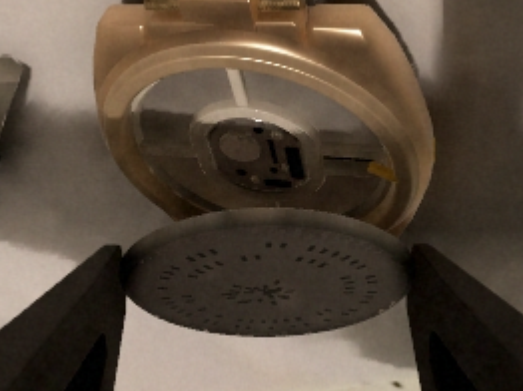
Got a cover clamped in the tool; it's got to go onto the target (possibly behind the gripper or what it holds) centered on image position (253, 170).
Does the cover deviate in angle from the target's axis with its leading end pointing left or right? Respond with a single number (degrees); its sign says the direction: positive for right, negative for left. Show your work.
Leading end at [267, 277]
10 mm back along its center line: [268, 335]
If it were straight, that would be at [255, 332]
The difference has a component of 13.4 px right
At about 5.95 px/mm, that's 13.4 / 5.95 = 2.3 mm
Its back end leans asin(2.3 / 10) = 13° that way, so its leading end points left
Answer: -13
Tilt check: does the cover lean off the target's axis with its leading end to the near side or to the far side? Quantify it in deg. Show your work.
Leading end at [267, 277]
10 mm back along its center line: [268, 335]
If it were straight, that would be at [255, 332]
The difference has a component of 0.8 px to the far side
At about 2.33 px/mm, that's 0.8 / 2.33 = 0.3 mm
Its back end leans asin(0.3 / 10) = 2° that way, so its leading end points to the near side
Answer: 2° to the near side
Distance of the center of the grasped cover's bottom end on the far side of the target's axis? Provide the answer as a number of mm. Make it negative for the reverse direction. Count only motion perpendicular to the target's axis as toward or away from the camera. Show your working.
Leading end at [267, 277], target at [253, 170]
Gap along the axis ≈ 6.3 mm
Pushed straight on, it lands at [274, 246]
Its miss has a component of 67.5 px to the far side
Scale that way ≈ 3.04 px/mm
Offset = 67.5 / 3.04 = 22.2 mm
Answer: +22.2
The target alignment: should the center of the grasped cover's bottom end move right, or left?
left
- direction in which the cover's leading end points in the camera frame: [-0.01, -0.74, 0.67]
